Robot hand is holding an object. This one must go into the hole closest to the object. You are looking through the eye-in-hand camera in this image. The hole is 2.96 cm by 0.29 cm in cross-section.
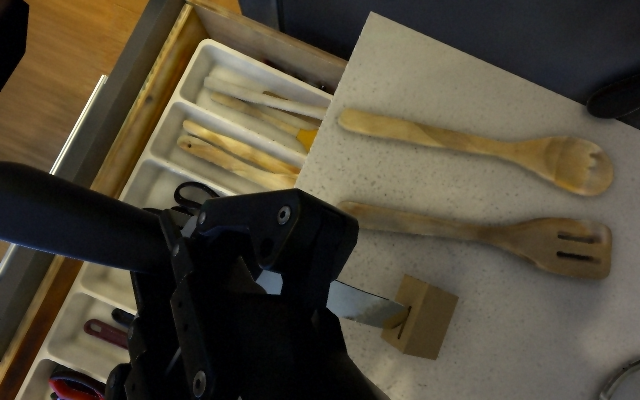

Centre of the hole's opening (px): [404, 322]
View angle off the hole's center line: 37°
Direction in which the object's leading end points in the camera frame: [0.76, 0.38, 0.52]
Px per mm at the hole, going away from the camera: 1.0
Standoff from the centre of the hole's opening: 0 mm
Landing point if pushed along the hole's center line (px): [404, 320]
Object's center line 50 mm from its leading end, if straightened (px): [364, 308]
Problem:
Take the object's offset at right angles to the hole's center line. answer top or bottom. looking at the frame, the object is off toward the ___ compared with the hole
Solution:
top
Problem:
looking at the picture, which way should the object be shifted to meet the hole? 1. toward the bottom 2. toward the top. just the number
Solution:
1
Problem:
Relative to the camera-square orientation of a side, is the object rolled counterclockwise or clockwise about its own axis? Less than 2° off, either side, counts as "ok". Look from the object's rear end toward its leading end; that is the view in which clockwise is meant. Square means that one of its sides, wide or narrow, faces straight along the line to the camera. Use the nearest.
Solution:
Clockwise
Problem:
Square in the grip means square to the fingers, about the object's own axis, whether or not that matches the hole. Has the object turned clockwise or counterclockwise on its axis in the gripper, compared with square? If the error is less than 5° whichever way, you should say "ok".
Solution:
Clockwise
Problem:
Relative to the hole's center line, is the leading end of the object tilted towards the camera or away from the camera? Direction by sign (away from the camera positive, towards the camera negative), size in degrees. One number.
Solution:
0
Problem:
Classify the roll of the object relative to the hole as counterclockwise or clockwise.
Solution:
Clockwise
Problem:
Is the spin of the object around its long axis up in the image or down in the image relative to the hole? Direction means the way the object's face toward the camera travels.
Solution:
Down
